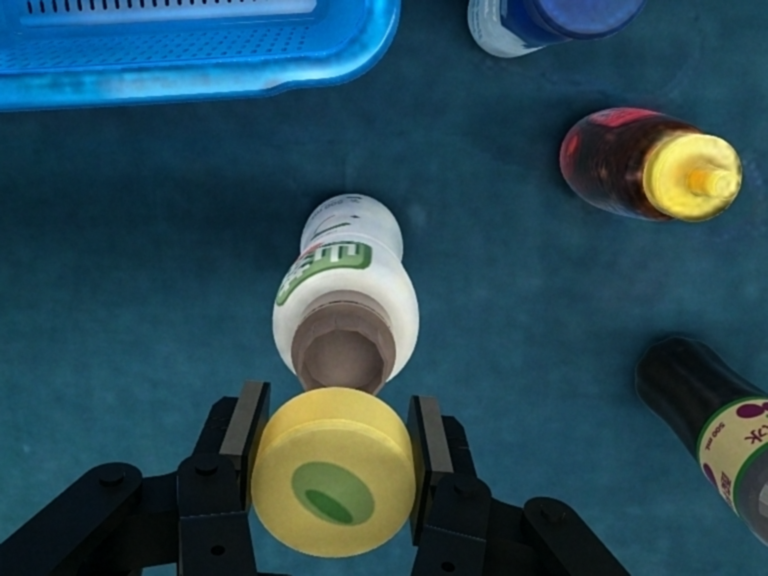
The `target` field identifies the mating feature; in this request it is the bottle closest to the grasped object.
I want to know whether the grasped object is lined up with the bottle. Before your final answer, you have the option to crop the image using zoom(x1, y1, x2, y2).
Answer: zoom(110, 186, 500, 576)
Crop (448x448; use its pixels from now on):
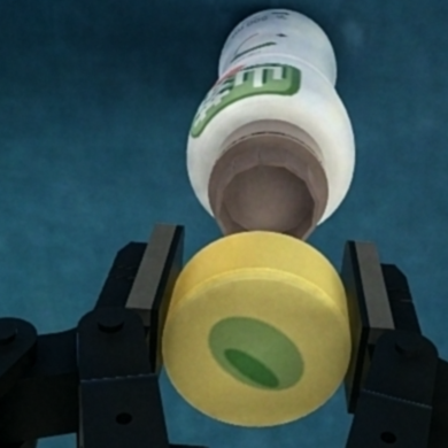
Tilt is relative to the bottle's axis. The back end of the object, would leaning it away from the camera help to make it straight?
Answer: No
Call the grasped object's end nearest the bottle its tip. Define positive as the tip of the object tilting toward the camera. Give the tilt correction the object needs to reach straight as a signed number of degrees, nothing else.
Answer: -4
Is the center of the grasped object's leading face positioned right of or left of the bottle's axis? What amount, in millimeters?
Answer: 0 mm
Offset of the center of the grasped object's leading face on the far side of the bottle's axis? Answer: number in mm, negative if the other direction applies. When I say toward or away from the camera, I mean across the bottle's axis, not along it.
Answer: -9
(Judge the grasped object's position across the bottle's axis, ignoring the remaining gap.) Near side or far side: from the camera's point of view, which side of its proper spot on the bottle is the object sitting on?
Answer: Near side
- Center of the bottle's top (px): [266, 209]
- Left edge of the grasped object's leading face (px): [172, 299]
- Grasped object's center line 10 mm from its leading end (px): [258, 331]
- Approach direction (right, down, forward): [-0.03, -0.28, 0.96]
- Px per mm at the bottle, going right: 3.1
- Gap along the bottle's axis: 78 mm
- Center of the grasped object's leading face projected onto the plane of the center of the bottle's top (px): [269, 183]
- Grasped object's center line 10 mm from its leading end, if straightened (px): [257, 328]
